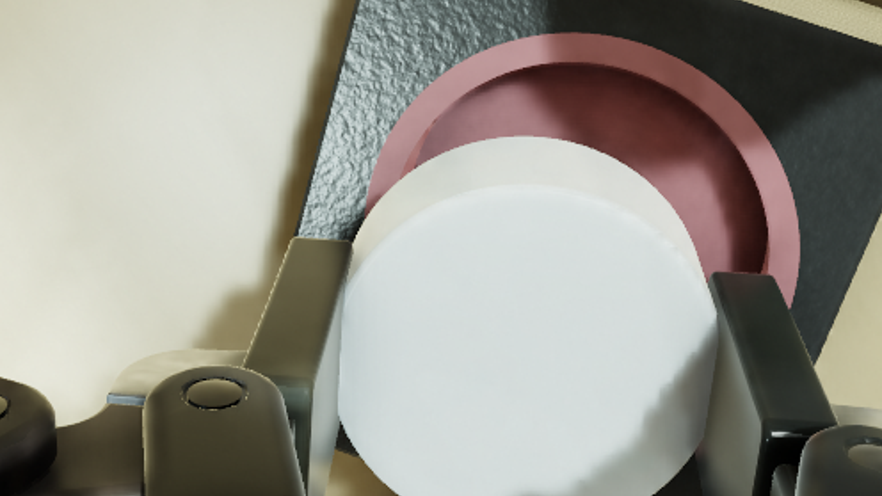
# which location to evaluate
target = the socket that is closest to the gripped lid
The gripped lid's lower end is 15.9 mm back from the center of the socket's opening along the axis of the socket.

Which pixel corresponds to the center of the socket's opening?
(573, 248)
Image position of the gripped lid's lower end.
(521, 306)
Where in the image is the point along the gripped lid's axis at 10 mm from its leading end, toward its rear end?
(523, 343)
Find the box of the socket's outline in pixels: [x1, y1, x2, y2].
[390, 62, 769, 418]
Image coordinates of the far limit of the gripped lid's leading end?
(463, 454)
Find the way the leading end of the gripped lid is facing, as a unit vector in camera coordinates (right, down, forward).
[0.05, -0.35, 0.94]
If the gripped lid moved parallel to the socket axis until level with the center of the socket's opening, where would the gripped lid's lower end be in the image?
(540, 262)
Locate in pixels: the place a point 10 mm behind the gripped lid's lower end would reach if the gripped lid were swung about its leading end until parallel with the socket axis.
(507, 339)
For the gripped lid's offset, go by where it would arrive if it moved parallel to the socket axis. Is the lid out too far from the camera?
Yes
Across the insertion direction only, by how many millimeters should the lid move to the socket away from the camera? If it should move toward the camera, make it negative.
-4 mm
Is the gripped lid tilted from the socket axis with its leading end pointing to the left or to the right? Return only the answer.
left
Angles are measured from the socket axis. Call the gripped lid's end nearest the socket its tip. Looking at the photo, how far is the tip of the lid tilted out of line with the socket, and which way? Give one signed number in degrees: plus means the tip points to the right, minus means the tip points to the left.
-11°
